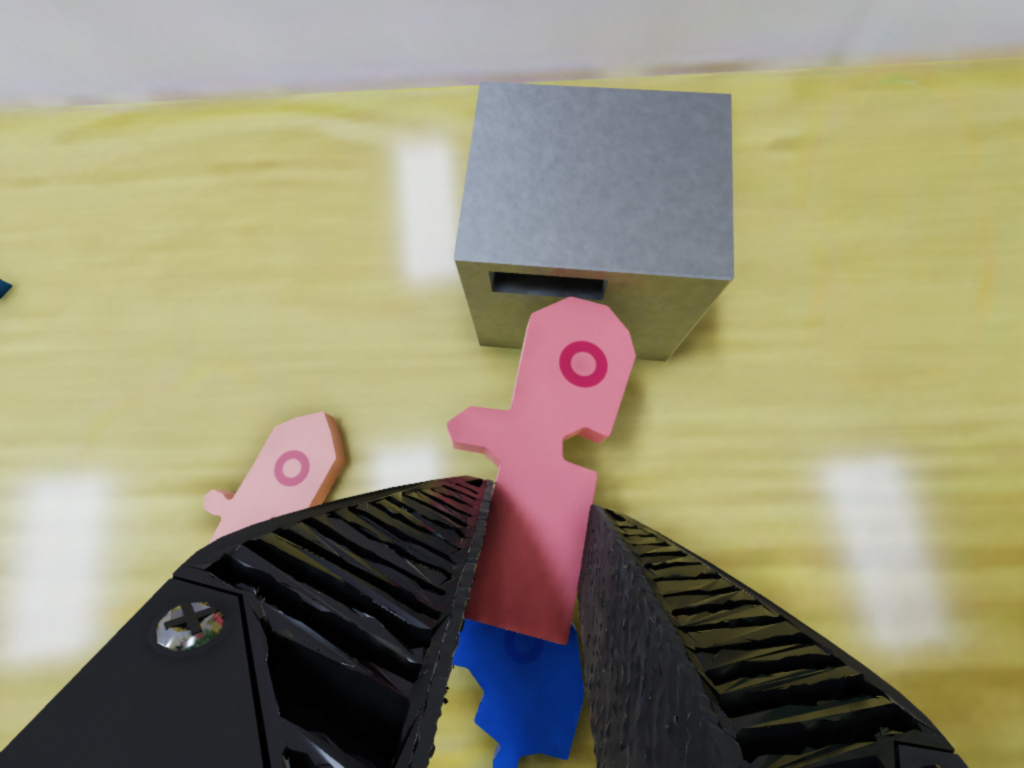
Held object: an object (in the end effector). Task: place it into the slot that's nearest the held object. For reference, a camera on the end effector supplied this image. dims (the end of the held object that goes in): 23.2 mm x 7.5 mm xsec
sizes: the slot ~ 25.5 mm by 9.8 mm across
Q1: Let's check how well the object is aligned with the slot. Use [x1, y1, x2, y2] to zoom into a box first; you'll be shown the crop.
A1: [340, 130, 910, 700]
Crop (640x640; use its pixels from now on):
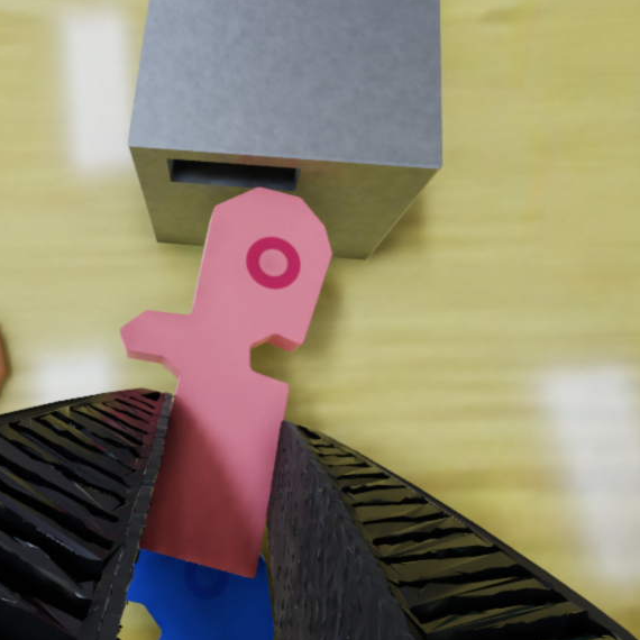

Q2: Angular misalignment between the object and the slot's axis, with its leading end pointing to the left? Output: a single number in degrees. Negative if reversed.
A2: -9

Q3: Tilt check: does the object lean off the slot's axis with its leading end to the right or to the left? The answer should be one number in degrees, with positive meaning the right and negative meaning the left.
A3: 9
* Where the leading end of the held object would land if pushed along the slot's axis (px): [278, 179]

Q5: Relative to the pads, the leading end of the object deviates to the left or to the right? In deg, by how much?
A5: Right, 3 degrees
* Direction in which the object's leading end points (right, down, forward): [0.26, -0.91, 0.31]
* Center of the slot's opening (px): [232, 175]

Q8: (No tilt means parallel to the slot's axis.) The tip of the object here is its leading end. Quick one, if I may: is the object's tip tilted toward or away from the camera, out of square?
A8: Away
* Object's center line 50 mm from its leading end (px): [213, 459]
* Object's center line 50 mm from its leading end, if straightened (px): [258, 468]

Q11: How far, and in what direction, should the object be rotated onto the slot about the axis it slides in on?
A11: 8 degrees counterclockwise

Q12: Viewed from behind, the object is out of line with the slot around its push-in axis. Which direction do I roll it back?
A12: Counterclockwise
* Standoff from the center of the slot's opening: 4.4 mm
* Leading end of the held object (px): [276, 199]
